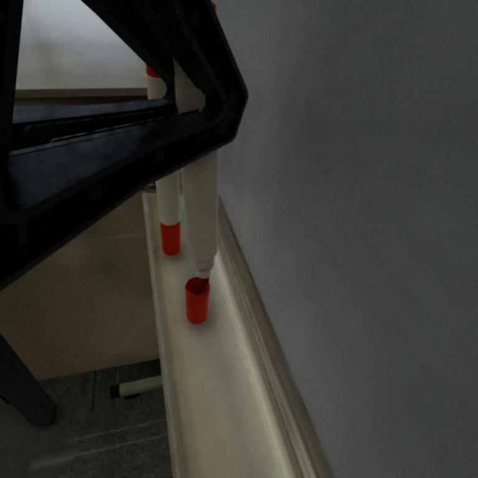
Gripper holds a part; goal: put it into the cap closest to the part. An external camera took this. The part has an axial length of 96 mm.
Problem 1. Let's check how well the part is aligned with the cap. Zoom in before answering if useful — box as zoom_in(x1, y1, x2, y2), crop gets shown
zoom_in(160, 230, 260, 330)
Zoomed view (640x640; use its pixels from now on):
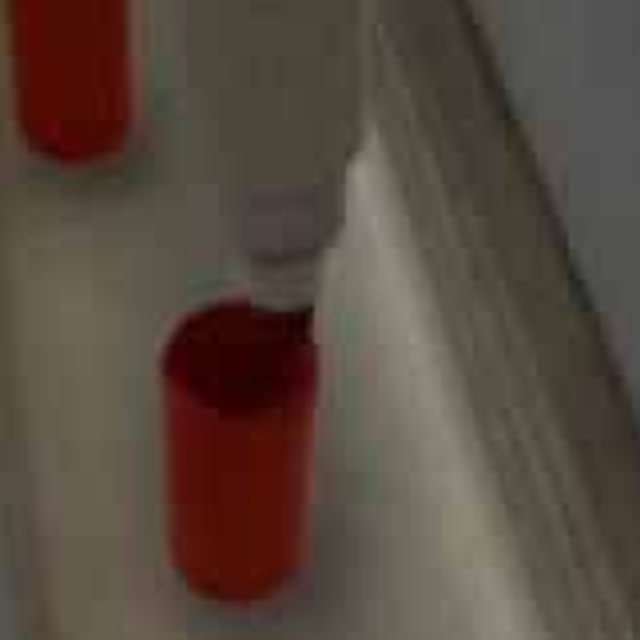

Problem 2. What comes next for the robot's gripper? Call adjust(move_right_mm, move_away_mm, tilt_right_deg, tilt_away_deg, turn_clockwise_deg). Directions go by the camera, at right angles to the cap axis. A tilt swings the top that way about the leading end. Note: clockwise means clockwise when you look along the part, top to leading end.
adjust(-3.0, 3.1, 1, 0, 0)
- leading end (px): (285, 356)
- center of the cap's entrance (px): (240, 357)
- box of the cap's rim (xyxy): [173, 307, 306, 410]
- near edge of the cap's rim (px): (240, 411)
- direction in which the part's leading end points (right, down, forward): [-0.04, 0.74, 0.67]
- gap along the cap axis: 3.7 mm
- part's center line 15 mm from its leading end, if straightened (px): (283, 195)
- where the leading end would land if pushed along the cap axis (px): (285, 392)
